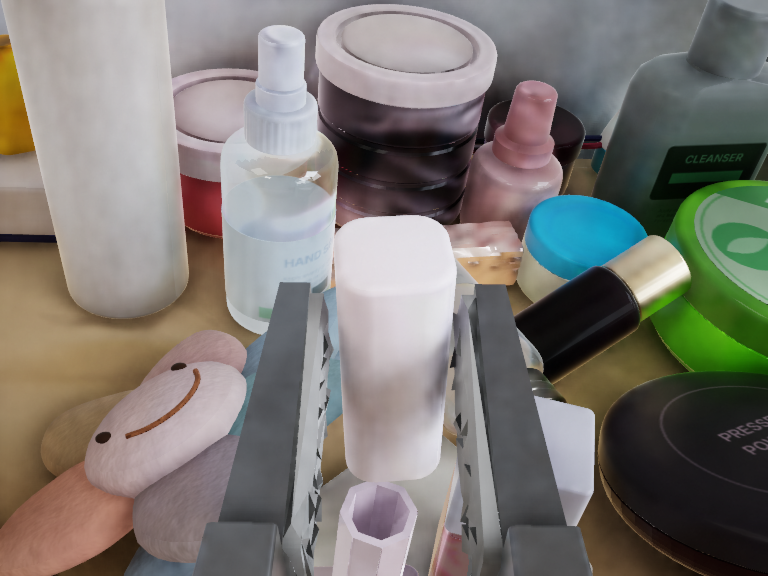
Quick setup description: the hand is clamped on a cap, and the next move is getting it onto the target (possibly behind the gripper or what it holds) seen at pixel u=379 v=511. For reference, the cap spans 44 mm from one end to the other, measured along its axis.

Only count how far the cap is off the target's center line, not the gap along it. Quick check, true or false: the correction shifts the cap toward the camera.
True
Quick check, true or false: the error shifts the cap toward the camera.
False
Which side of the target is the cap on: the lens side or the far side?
the far side
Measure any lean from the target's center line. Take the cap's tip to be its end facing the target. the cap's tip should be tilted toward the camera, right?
yes
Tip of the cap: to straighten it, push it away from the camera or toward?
Toward
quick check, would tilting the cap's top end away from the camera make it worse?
no
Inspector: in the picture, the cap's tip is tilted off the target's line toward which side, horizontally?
Right
